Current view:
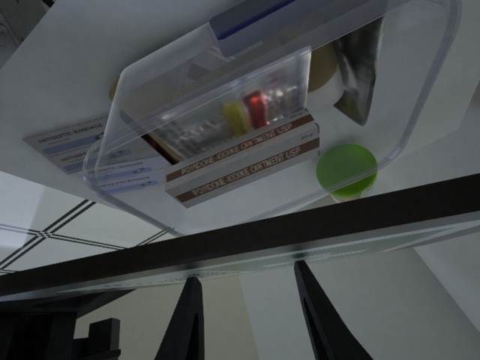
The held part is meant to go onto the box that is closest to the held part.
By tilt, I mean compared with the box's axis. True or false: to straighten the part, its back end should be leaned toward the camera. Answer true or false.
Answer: true

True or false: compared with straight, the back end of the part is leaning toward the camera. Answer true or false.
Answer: false

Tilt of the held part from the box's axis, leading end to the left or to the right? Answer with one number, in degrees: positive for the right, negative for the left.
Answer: 10

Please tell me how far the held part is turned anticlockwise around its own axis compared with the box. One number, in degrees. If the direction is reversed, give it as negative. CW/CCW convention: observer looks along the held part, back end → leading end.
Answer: 1

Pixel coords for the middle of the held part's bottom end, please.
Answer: [253, 255]

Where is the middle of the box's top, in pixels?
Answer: [275, 168]

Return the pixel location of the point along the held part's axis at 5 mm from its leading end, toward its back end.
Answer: [254, 265]

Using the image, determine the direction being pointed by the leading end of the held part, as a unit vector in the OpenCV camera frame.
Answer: [-0.13, -0.90, 0.43]

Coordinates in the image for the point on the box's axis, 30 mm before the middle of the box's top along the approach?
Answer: [295, 209]

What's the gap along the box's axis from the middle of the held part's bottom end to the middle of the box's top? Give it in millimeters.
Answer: 44.2 mm

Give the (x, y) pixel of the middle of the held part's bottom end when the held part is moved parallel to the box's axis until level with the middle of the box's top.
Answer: [232, 186]

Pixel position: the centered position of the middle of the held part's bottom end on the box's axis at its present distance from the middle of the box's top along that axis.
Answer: [307, 234]
